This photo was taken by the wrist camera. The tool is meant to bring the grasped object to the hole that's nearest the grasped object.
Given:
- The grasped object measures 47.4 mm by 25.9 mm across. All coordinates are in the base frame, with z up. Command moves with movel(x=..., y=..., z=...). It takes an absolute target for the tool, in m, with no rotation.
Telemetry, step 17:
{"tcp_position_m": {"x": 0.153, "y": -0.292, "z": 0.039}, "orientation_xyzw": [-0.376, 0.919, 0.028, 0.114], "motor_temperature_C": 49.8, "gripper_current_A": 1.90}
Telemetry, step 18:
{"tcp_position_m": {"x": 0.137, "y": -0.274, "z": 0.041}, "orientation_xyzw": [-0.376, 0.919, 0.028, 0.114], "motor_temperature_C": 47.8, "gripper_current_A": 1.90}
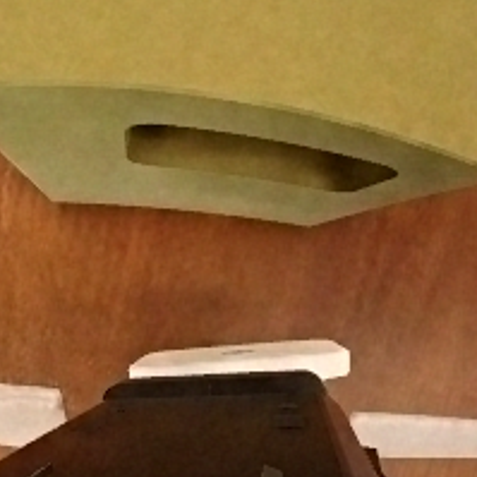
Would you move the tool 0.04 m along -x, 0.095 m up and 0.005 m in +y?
movel(x=0.097, y=-0.269, z=0.136)

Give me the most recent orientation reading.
[-0.376, 0.919, 0.028, 0.114]

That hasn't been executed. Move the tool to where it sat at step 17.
movel(x=0.153, y=-0.292, z=0.039)
